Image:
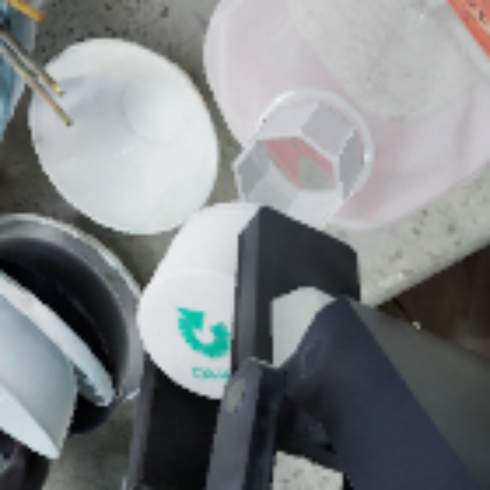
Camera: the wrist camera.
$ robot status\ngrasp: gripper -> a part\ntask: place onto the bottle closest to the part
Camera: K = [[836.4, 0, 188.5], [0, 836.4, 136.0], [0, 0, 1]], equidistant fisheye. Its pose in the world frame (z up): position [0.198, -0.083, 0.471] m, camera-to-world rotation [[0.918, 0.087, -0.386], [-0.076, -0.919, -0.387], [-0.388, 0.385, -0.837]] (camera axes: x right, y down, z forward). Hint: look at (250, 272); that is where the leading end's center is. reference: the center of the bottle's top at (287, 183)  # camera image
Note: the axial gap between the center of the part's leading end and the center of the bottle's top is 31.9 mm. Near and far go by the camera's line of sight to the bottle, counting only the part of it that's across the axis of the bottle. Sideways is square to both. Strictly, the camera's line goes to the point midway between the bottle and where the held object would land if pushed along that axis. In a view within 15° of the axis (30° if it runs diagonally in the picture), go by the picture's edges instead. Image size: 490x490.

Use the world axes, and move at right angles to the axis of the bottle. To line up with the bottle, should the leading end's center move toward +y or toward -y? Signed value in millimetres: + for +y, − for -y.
4.8
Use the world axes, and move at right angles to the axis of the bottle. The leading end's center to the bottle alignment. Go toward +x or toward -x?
-x
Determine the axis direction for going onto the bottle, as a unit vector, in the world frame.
[0.00, 0.00, -1.00]
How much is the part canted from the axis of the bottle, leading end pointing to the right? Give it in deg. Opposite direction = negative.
-2
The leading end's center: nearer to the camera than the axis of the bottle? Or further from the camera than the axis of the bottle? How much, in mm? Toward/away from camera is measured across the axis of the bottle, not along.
3.3 mm further
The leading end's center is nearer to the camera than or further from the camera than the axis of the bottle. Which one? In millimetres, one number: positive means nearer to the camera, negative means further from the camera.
-3.3
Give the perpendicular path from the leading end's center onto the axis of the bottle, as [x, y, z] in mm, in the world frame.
[-1.6, 4.8, 0.0]
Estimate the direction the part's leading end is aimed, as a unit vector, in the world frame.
[-0.03, 0.00, -1.00]
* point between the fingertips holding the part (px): (247, 298)
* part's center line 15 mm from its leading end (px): (226, 313)
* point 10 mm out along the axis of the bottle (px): (274, 202)
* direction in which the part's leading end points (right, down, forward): [0.36, -0.39, 0.85]
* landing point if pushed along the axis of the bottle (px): (294, 202)
